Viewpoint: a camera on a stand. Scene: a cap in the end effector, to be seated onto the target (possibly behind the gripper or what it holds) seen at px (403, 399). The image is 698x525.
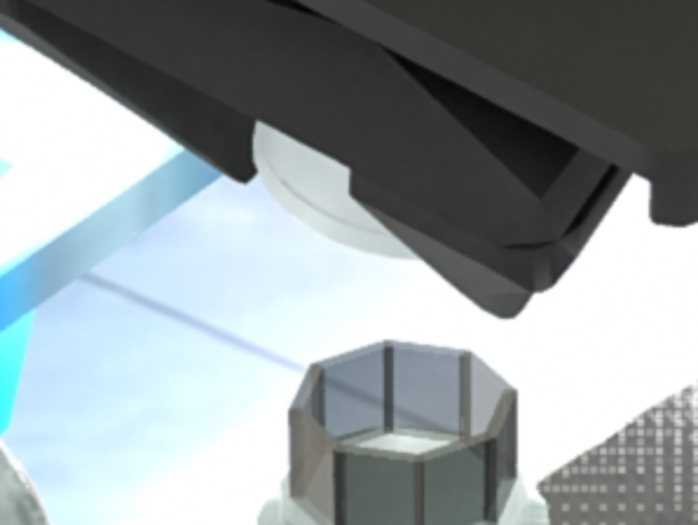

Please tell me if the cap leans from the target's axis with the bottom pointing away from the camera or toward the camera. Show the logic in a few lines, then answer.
If it were straight, the cap would be seen about 60° from end-on
It's seen about 51° from end-on
Its back end leans 60 - 51 = 9° toward the camera, so its bottom points away from the camera
Answer: away

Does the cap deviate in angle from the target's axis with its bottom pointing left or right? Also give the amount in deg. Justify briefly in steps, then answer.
Bottom at (395, 168)
10 mm back along its center line: (412, 89)
If it were straight, that would be at (395, 79)
The difference has a component of 17.0 px right
At about 10.31 px/mm, that's 17.0 / 10.31 = 1.6 mm
Its back end leans asin(1.6 / 10) = 9° that way, so its bottom points left
Answer: left, 9°

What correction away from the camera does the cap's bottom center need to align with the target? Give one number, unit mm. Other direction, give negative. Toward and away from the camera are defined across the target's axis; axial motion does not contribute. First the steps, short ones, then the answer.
Bottom at (395, 168), target at (403, 399)
Gap along the axis ≈ 27.7 mm
Pushed straight on, it lands at (395, 407)
Its miss has a component of 7.8 px toward the camera
Scale that way ≈ 5.4 px/mm
Offset = 7.8 / 5.4 = 1.4 mm
Answer: 1.4

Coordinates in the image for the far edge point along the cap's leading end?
(399, 77)

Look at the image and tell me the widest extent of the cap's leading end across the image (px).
290 px

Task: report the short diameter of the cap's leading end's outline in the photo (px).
182 px

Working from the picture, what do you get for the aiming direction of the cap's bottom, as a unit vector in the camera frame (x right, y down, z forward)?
[-0.18, 0.78, 0.60]

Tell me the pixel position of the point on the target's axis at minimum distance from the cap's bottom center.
(404, 160)
